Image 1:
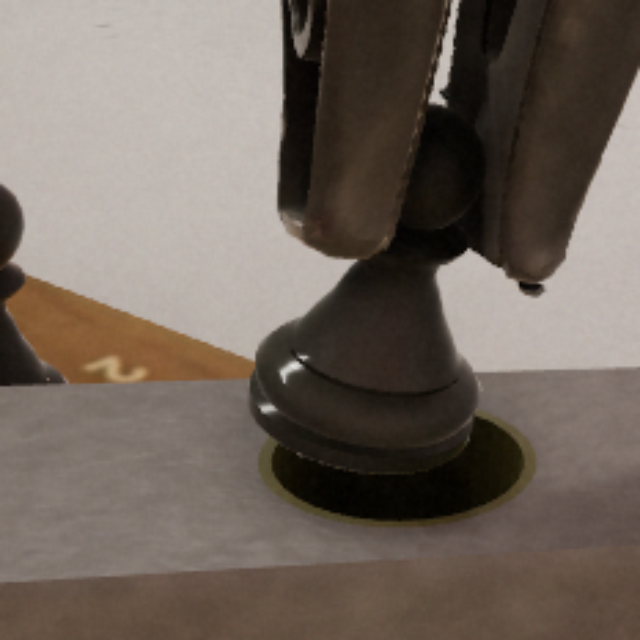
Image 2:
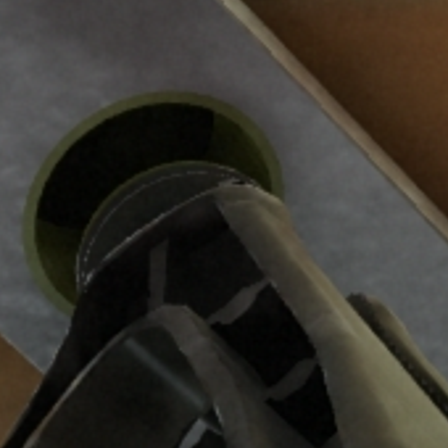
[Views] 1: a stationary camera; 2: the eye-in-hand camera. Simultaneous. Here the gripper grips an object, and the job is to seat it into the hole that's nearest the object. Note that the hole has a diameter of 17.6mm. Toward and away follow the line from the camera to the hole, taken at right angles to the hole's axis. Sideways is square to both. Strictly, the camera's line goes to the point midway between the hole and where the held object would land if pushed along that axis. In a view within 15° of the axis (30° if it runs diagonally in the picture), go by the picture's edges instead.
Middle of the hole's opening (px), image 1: (399, 458)
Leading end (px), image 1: (358, 418)
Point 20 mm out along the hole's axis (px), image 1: (413, 196)
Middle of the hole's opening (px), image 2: (154, 214)
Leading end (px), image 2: (183, 265)
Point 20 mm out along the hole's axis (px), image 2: (238, 359)
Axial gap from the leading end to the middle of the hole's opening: 3.0 mm
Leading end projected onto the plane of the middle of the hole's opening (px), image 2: (172, 245)
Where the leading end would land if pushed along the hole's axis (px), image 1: (357, 455)
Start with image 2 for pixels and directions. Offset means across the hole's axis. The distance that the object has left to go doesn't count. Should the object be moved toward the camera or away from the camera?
toward the camera
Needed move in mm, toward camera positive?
3.0 mm
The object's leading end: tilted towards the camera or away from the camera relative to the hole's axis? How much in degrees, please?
Away, 10°
